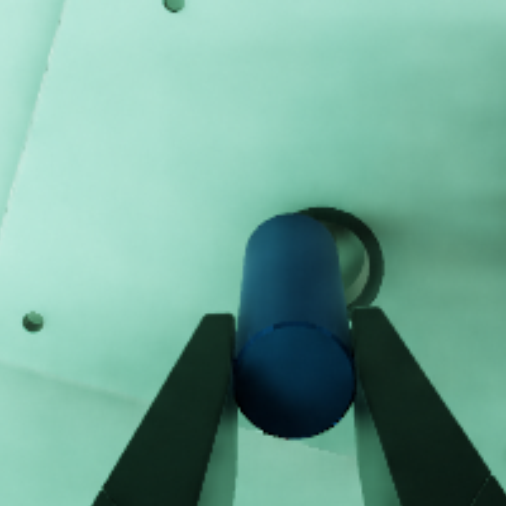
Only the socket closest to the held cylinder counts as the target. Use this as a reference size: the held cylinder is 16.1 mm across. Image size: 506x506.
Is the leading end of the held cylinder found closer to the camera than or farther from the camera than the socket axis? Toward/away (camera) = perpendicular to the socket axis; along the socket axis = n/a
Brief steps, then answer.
Leading end at (291, 257), socket at (320, 268)
Gap along the axis ≈ 3.1 mm
Pushed straight in, it lands at (290, 251)
Its miss has a component of 20.2 px closer to the camera
Scale that way ≈ 5.5 px/mm
Offset = 20.2 / 5.5 = 3.7 mm
Final answer: Closer
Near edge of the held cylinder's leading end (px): (285, 212)
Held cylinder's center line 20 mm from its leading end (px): (292, 299)
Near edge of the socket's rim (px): (314, 221)
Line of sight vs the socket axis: 19°
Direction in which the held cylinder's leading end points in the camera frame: [-0.01, -0.16, 0.99]
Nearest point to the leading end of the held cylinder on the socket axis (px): (321, 274)
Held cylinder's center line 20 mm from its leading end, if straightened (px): (294, 298)
